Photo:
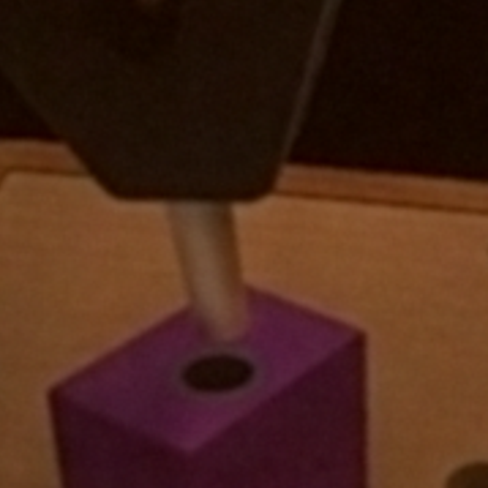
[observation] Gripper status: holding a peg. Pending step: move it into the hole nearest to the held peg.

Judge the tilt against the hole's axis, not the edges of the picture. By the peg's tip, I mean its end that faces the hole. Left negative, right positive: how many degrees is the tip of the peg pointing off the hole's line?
6°
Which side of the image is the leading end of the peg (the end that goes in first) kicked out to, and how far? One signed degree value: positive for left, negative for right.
-6°
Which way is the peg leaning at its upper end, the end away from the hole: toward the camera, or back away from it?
Toward the camera
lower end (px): [222, 325]
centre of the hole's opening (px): [217, 373]
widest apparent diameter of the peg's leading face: 55 px
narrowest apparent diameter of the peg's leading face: 30 px
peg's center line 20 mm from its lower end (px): [185, 138]
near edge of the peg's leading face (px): [223, 340]
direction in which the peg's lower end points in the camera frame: [0.03, 0.80, 0.60]
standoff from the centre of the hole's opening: 5.5 mm
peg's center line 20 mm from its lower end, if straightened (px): [207, 131]
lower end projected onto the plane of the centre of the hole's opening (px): [226, 373]
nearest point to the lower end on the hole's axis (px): [214, 325]
